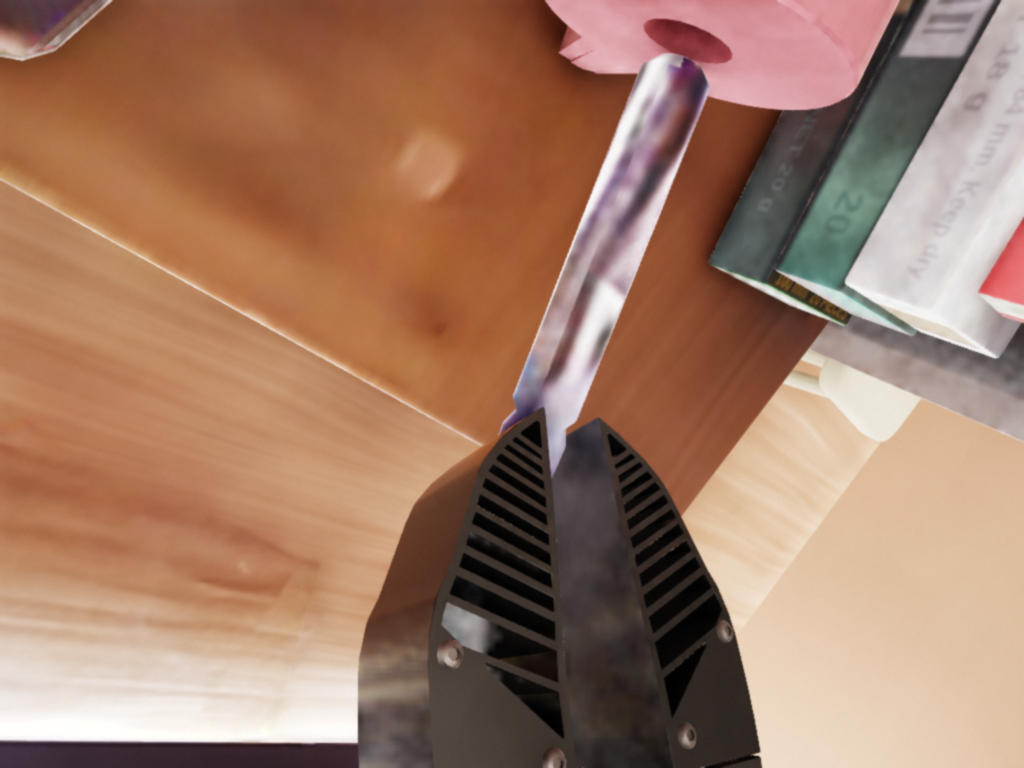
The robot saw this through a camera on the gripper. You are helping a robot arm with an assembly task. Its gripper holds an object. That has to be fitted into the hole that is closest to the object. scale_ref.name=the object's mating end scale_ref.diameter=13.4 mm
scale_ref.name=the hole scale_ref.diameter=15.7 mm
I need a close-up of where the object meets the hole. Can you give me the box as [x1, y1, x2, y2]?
[500, 0, 920, 420]
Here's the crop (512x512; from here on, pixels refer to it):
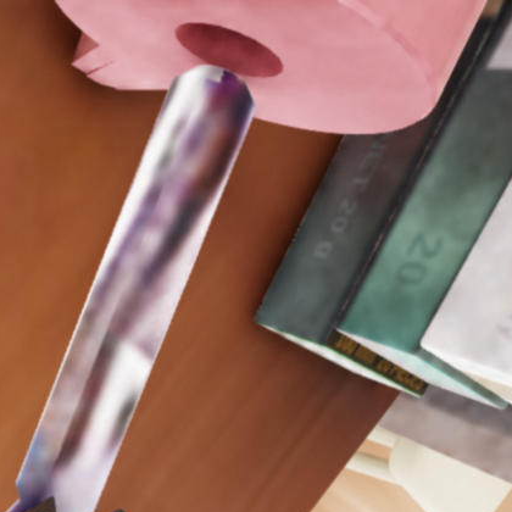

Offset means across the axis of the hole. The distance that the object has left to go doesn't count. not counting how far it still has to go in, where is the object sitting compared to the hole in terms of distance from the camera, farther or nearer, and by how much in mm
farther, 5.4 mm

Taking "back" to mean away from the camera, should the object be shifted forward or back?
forward

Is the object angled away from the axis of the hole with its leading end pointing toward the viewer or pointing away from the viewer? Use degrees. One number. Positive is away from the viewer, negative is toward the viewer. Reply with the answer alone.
0

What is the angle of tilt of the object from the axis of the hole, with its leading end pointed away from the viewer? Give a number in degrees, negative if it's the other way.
0

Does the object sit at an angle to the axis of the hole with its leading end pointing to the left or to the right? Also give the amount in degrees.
1° left

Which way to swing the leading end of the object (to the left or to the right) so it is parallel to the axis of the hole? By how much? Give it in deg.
1° right
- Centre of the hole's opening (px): [228, 51]
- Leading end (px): [221, 77]
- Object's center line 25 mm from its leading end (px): [154, 245]
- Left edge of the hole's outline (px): [174, 30]
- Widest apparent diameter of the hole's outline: 114 px
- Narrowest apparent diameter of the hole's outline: 40 px
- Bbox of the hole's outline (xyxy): [175, 22, 283, 77]
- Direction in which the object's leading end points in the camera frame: [0.34, -0.91, -0.25]
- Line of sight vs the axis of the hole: 73°
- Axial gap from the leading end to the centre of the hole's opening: 1.8 mm
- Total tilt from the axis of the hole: 1°
